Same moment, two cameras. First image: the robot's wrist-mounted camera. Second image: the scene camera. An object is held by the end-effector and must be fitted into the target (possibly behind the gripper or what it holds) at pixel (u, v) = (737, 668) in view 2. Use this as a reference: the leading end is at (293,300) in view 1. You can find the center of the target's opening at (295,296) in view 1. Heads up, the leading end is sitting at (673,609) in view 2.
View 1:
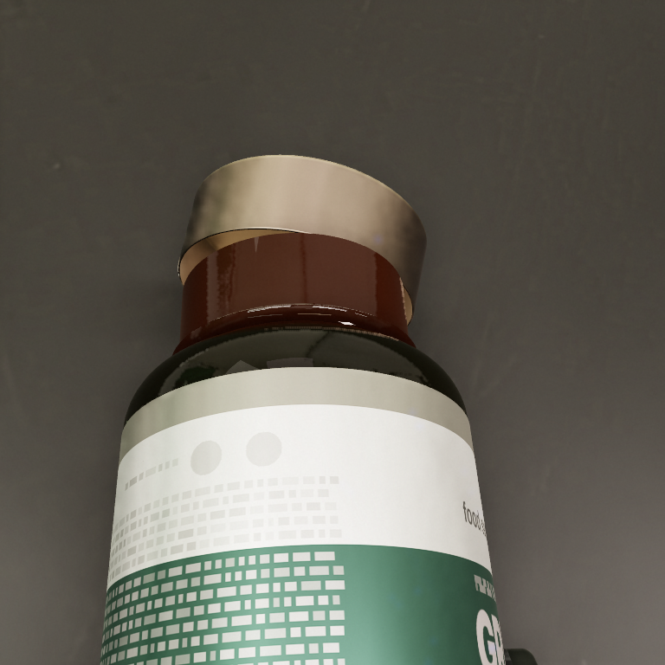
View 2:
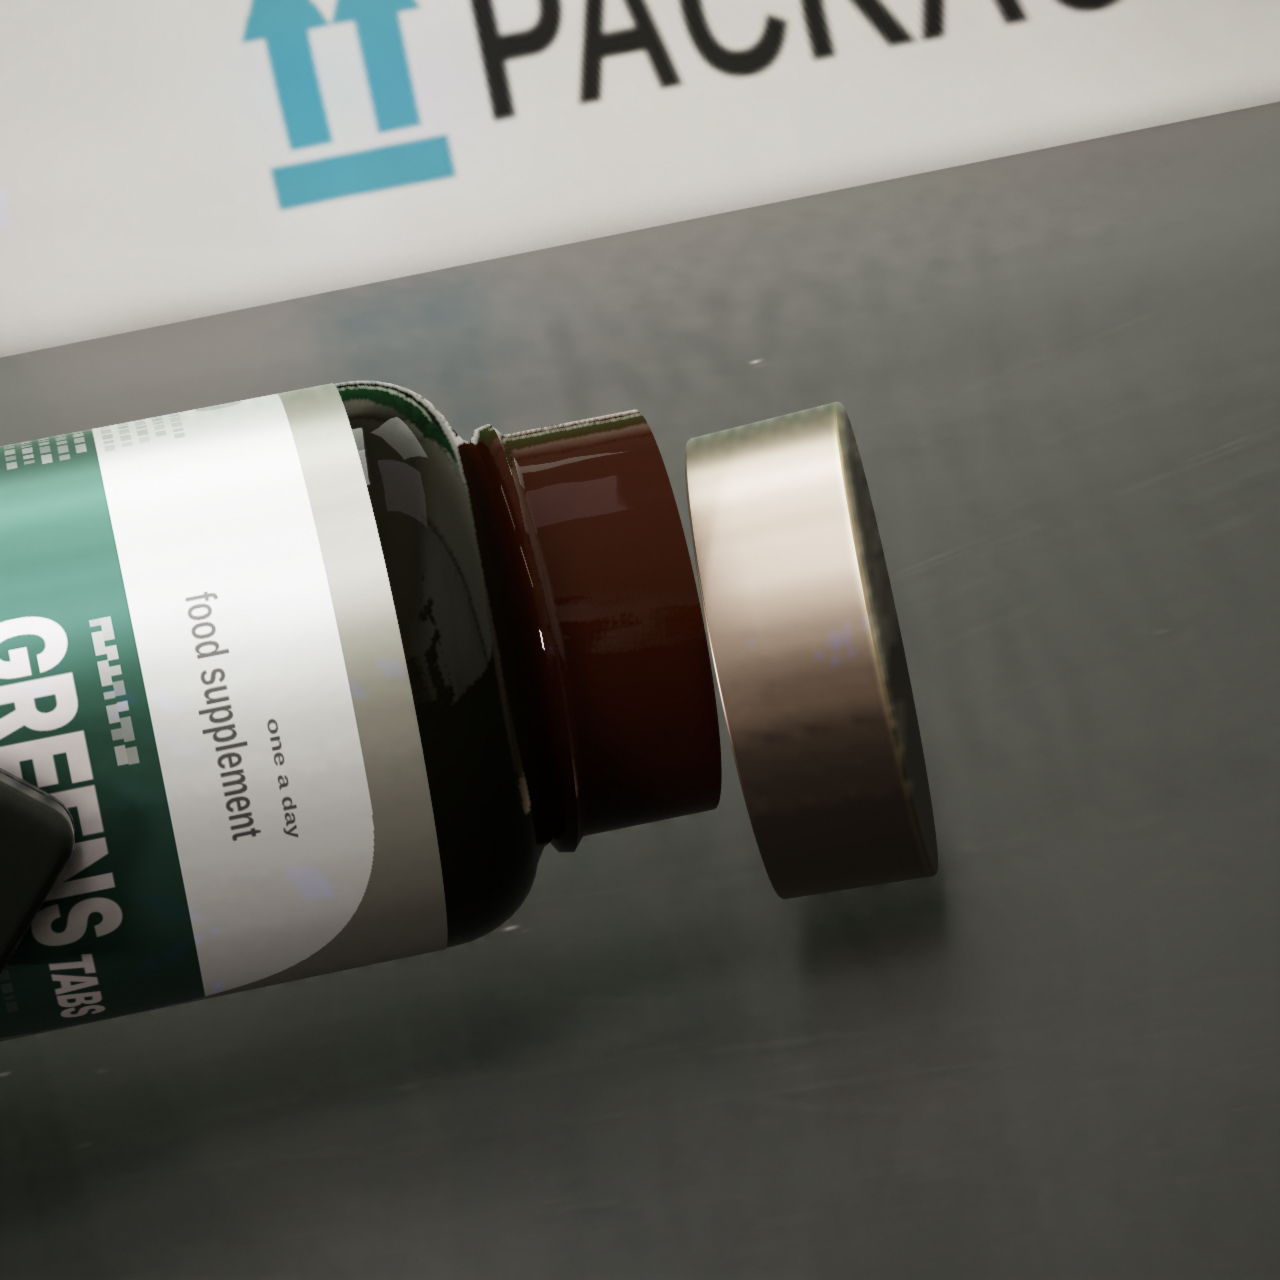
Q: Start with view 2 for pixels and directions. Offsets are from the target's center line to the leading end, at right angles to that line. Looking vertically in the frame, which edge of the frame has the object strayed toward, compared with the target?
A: The top edge
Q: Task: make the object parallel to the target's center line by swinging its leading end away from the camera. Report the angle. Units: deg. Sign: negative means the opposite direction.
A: -13
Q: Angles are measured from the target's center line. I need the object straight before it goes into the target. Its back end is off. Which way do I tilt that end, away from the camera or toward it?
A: Away from the camera.
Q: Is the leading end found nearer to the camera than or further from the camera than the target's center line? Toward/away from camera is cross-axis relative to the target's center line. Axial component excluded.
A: nearer
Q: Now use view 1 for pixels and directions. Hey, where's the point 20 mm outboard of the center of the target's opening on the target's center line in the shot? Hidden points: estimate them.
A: (277,379)
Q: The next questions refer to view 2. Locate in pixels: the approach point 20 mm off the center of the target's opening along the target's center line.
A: (563,704)
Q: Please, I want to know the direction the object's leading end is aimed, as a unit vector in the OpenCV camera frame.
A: [0.97, -0.19, 0.12]
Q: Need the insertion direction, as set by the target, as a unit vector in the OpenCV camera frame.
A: [0.97, -0.20, -0.11]
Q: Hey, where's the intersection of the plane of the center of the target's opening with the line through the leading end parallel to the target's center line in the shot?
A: (720,600)
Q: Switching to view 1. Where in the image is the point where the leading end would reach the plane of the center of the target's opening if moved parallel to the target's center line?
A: (298,277)
